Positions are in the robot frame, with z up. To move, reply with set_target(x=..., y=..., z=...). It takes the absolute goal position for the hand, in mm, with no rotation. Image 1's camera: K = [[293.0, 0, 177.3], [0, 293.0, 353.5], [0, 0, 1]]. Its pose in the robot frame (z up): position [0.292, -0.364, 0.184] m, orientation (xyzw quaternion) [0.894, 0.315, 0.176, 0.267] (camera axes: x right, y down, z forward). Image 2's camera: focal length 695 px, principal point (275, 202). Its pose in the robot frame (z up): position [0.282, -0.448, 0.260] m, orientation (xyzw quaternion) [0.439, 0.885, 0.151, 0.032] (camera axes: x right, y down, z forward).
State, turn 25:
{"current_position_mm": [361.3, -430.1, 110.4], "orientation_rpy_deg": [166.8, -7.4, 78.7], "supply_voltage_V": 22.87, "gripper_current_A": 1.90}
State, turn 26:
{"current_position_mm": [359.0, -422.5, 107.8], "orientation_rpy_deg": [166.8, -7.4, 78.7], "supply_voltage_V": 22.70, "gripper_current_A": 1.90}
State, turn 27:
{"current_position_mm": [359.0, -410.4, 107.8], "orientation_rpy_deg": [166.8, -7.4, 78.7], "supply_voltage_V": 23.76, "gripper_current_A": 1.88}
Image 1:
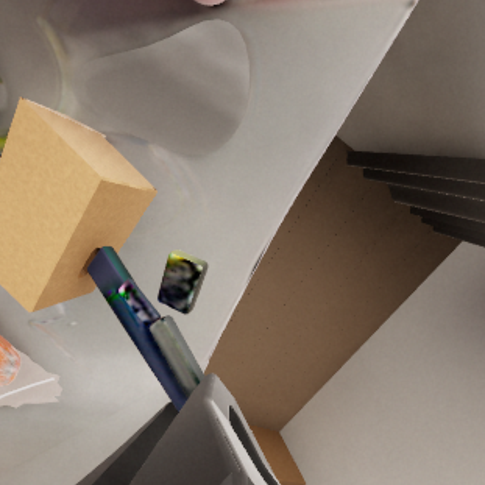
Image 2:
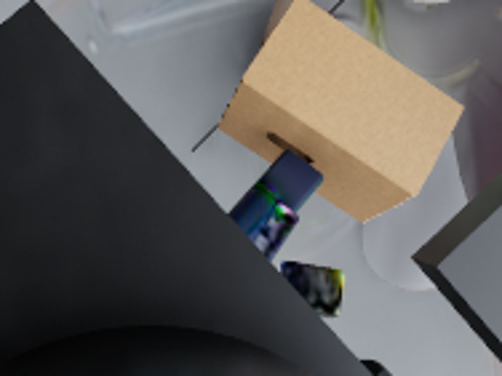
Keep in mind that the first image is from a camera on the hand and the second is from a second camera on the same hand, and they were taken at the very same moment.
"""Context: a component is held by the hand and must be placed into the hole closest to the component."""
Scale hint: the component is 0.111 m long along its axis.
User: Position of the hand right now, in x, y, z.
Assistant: [359.0, -410.4, 107.8]

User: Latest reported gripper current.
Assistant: 1.88 A
